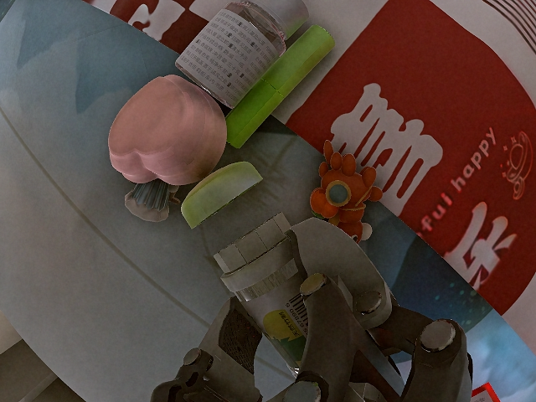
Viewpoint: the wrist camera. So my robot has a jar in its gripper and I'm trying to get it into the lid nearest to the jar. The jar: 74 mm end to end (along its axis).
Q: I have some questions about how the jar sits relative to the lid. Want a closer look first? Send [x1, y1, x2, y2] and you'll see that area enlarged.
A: [120, 130, 380, 390]
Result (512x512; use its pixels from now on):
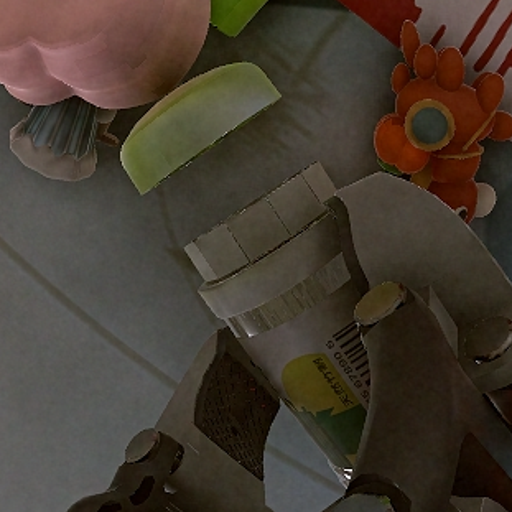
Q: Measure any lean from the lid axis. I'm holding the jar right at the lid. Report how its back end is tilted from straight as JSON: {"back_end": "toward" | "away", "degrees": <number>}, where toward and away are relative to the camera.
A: {"back_end": "toward", "degrees": 5}
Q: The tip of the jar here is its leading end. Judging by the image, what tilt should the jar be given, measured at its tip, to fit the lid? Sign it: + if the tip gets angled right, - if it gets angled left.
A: -2°
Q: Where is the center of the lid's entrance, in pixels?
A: (211, 145)
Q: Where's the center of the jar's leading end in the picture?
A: (251, 203)
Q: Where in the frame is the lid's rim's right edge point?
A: (274, 102)
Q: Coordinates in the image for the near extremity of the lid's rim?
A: (210, 144)
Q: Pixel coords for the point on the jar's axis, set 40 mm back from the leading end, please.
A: (344, 342)
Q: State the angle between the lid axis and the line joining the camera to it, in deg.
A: 89°
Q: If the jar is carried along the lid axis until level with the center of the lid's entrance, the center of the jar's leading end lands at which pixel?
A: (210, 145)
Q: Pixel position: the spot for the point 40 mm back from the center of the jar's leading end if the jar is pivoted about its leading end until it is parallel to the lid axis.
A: (346, 333)
